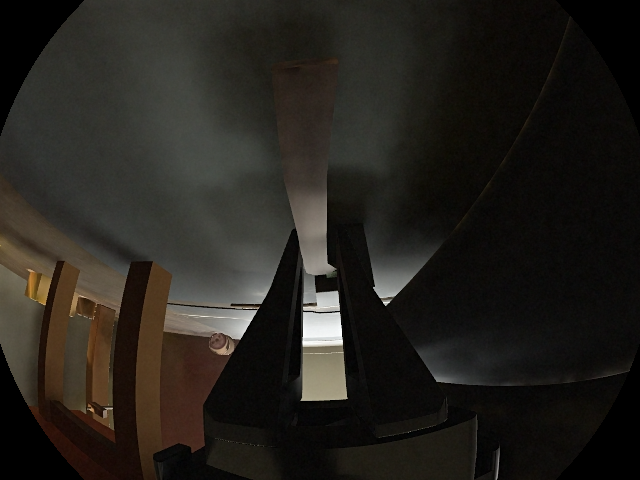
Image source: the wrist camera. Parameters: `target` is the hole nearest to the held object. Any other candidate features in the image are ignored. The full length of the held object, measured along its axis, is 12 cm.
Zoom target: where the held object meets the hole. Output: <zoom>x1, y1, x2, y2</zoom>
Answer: <zoom>260, 210, 370, 320</zoom>
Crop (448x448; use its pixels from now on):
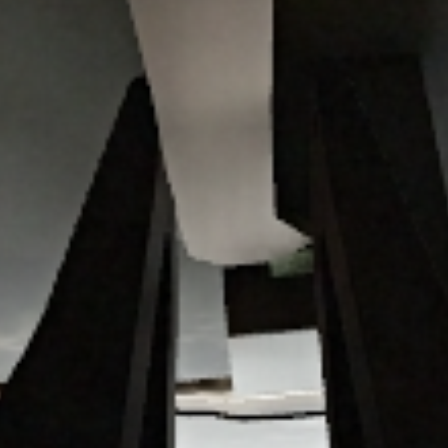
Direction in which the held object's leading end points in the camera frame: [0.01, 0.38, 0.93]
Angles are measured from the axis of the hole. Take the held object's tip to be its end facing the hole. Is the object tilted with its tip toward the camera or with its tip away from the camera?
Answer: It's tilted 7° with its tip away from the camera.
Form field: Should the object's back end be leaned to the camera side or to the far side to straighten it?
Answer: The back end should be leaned 7° to the far side.
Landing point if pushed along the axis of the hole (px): (248, 271)
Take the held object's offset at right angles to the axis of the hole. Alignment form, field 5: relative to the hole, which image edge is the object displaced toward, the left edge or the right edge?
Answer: Left edge
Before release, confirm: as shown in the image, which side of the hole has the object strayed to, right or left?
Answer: Left
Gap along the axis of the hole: 6.6 mm
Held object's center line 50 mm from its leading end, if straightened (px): (241, 71)
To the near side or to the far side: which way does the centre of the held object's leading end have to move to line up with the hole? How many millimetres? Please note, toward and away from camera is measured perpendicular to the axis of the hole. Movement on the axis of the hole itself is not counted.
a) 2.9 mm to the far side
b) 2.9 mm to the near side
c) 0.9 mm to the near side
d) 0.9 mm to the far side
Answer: a
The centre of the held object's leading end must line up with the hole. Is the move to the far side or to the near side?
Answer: Far side
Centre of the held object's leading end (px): (248, 256)
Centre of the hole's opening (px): (328, 259)
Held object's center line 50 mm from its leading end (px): (247, 129)
